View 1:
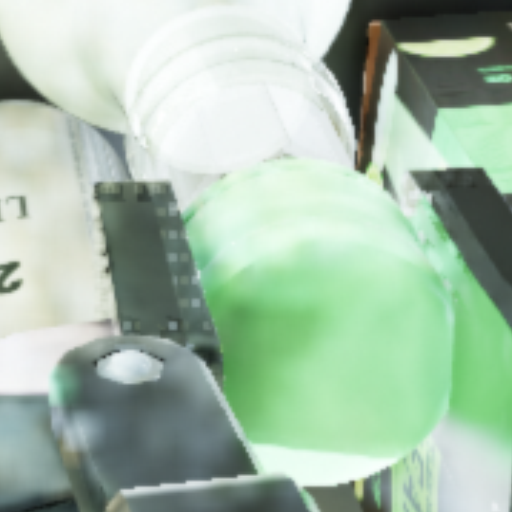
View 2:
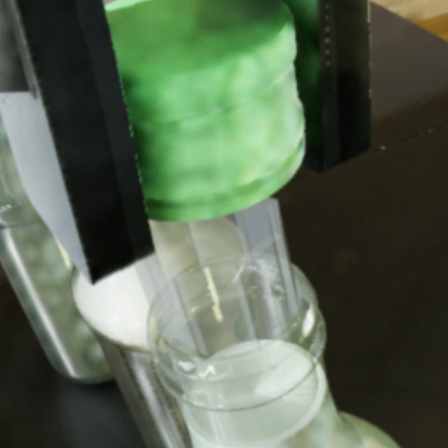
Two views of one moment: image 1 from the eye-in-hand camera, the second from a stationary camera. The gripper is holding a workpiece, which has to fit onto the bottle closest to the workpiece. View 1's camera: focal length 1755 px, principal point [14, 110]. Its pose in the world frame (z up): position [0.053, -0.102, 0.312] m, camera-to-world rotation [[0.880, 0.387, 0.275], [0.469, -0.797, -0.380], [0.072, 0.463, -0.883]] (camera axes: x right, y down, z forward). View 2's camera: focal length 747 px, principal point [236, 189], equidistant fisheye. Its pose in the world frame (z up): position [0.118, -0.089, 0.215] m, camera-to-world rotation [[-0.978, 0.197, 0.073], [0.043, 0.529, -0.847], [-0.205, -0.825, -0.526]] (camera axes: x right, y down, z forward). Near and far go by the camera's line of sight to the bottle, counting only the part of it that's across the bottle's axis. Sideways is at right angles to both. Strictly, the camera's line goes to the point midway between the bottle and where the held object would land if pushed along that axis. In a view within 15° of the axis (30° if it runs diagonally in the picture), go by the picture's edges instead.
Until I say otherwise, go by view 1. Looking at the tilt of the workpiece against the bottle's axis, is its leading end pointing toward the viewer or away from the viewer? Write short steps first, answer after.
Leading end at [286, 275]
10 mm back along its center line: [306, 327]
If it were straight, that would be at [309, 335]
The difference has a component of 8.7 px toward the viewer
At about 8.89 px/mm, that's 8.7 / 8.89 = 1.0 mm
Its back end leans asin(1.0 / 10) = 6° that way, so its leading end points away from the viewer
Answer: away
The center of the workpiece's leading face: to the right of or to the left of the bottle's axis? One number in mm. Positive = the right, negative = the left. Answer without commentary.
-0.4
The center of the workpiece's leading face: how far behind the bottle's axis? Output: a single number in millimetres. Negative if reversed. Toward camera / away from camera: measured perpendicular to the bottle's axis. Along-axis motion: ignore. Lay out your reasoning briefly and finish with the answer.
View 1: leading end at [286, 275], bottle at [272, 228]
View 2: leading end at [198, 156], bottle at [206, 230]
Let g be the gap along the axis, d the offset away from view 1's camera, and s the offset to the right in view 1
s ≈ -0.4 mm
In view 1 it looks 4.7 mm out along the axis: 0.56 g + 0.83 d = 4.7
In view 2 it looks 8.6 mm out along the axis: 0.83 g + 0.42 d - 0.37 s = 8.6
Solving: g = 11.1 mm, d = -1.8 mm
Answer: -1.8
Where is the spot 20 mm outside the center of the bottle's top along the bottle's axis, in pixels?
[316, 342]
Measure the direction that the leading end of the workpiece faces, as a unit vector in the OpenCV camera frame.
[-0.04, -0.38, 0.92]
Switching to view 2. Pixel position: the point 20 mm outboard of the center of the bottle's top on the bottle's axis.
[166, 89]
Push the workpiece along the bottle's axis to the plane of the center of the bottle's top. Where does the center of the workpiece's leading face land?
[219, 231]
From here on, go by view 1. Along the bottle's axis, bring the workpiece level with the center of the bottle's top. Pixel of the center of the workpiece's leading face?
[263, 215]
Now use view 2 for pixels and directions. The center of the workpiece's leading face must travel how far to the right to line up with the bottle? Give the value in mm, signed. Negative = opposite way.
-1.5
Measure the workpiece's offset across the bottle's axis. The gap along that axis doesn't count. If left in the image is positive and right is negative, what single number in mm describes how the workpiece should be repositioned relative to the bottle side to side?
+1.5 mm
